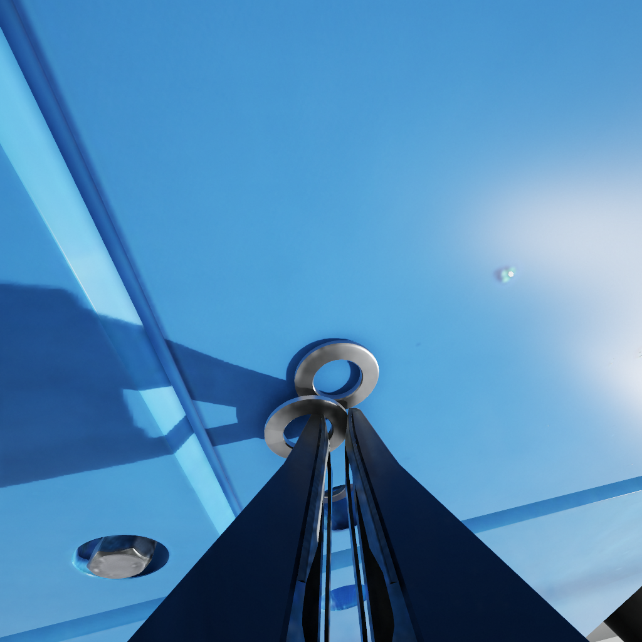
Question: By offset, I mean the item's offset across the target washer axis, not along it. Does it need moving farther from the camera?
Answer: No.
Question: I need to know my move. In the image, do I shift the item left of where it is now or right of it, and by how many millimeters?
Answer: Right of it, 14.0 mm
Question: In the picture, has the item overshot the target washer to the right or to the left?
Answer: It has overshot to the left.
